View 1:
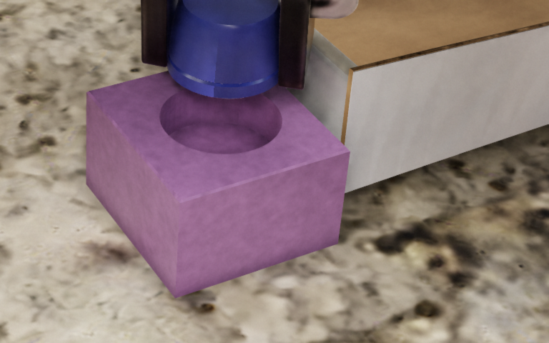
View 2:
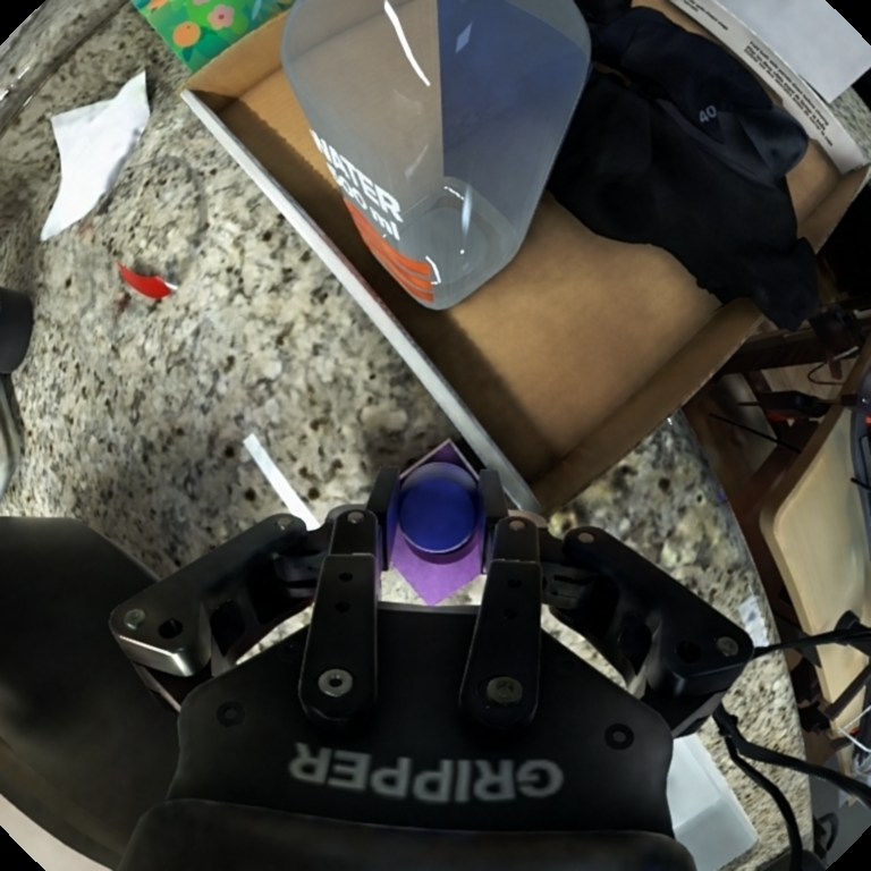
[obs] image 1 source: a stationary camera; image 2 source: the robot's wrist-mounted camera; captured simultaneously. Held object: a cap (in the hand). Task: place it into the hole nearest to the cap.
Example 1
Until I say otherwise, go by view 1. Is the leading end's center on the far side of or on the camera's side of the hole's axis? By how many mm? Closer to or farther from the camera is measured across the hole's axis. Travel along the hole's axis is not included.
Far side, 12.6 mm
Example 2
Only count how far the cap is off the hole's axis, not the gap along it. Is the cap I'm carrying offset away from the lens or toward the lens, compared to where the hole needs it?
It's offset away from the lens.
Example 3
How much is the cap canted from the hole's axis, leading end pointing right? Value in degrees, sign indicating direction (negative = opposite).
0
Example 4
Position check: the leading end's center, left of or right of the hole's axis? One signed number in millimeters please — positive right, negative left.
0.3
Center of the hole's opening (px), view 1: (221, 117)
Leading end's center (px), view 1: (225, 68)
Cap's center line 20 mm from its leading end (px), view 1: (229, 4)
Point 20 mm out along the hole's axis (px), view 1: (225, 54)
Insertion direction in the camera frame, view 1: [-0.08, 0.80, 0.60]
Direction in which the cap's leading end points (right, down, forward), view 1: [-0.07, 0.79, 0.61]
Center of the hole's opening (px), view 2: (441, 528)
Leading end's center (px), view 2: (439, 502)
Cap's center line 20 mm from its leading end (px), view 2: (437, 515)
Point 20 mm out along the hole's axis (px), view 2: (440, 542)
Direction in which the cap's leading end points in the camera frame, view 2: [0.04, -0.06, 1.00]
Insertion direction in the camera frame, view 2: [0.04, -0.05, 1.00]
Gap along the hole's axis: 7.6 mm
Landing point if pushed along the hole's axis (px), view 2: (439, 498)
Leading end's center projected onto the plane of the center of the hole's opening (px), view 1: (223, 91)
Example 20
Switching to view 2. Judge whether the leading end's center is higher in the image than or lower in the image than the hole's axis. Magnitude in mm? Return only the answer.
Higher, 12.6 mm
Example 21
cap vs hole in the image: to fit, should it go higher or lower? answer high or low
low
